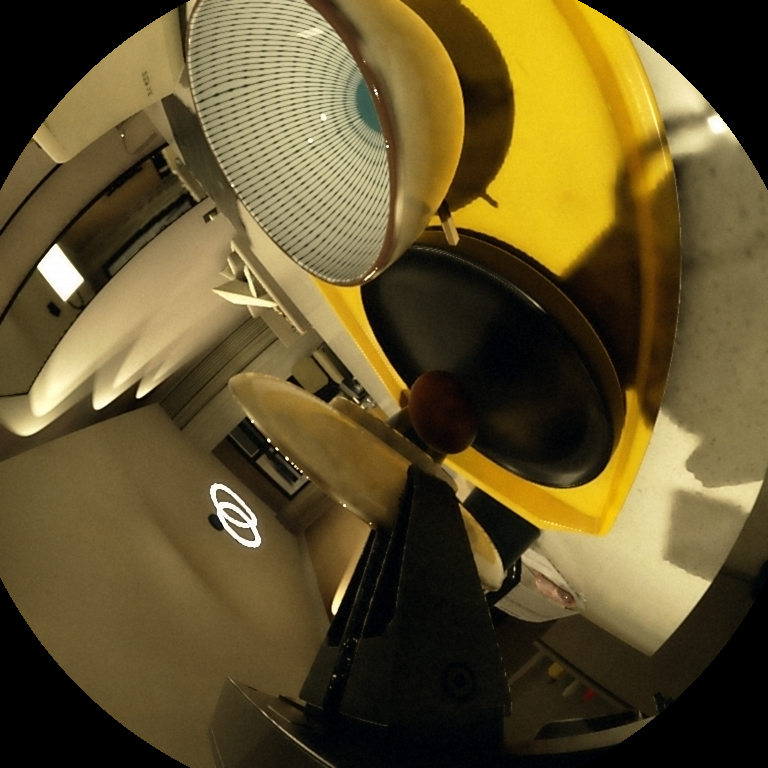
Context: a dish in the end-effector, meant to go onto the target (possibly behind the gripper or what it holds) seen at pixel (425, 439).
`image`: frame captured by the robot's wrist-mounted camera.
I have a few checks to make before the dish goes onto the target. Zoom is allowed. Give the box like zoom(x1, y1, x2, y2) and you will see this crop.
zoom(270, 350, 470, 550)
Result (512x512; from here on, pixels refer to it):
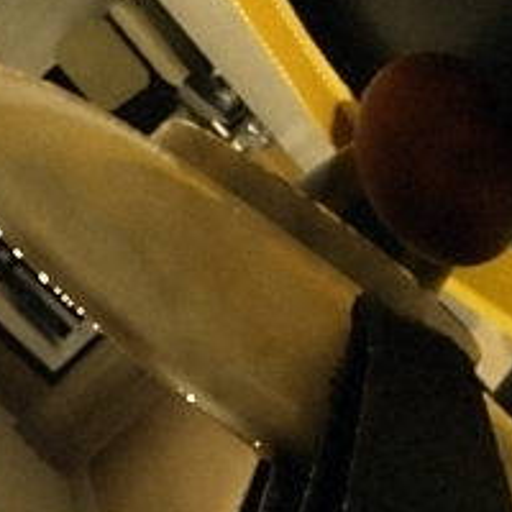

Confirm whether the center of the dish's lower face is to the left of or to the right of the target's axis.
left

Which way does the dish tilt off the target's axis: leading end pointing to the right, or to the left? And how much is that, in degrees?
left, 8°
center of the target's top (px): [396, 228]
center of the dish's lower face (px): [324, 243]
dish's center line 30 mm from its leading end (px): [240, 349]
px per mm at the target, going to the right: 4.0
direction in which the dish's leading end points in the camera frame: [0.61, -0.75, 0.25]
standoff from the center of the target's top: 17.2 mm
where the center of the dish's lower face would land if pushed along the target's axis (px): [377, 190]
